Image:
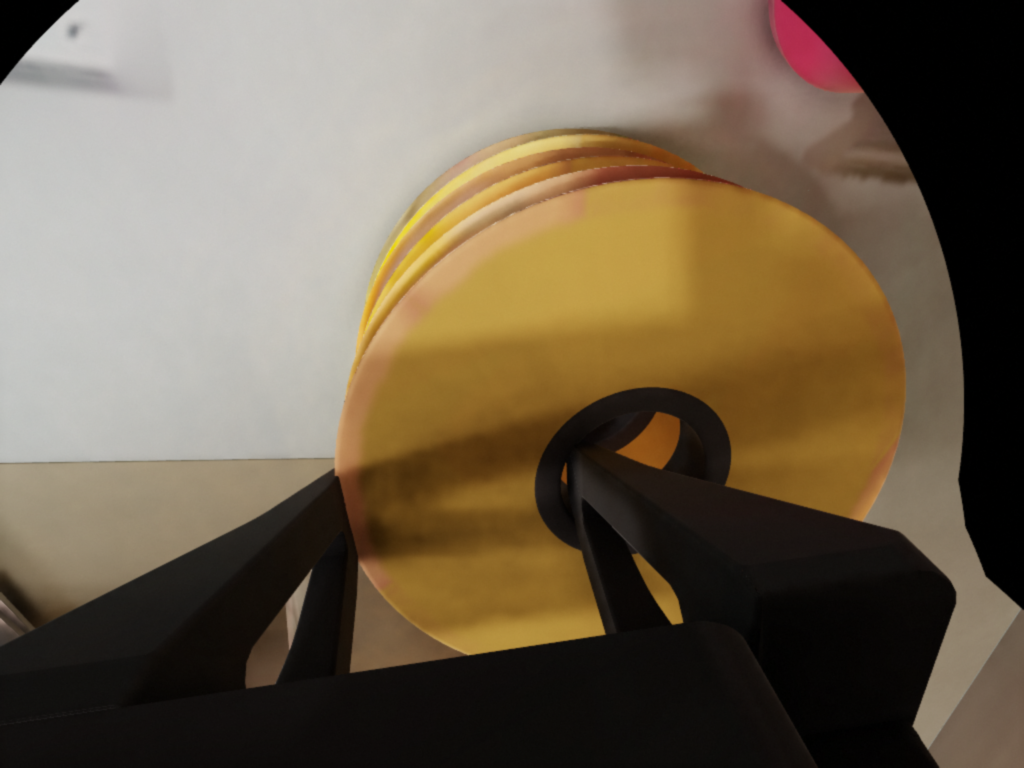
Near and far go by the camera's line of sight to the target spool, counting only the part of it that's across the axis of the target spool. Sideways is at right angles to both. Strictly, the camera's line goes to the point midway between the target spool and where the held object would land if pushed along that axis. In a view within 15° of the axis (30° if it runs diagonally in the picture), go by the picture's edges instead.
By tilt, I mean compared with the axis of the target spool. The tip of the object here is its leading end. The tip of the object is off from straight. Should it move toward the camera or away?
toward
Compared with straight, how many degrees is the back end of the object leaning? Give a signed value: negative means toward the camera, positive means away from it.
-2°
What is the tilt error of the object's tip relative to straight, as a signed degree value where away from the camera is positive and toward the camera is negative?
+2°
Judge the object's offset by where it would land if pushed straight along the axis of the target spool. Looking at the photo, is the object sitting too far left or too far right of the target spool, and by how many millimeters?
Too far left, 1.0 mm
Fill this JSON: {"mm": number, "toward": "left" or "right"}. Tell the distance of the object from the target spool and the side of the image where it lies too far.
{"mm": 1.0, "toward": "left"}
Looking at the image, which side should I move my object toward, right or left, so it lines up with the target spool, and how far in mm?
Right, 1.0 mm
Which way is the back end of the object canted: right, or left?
It's canted left.
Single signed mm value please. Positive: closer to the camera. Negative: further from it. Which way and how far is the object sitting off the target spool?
2.0
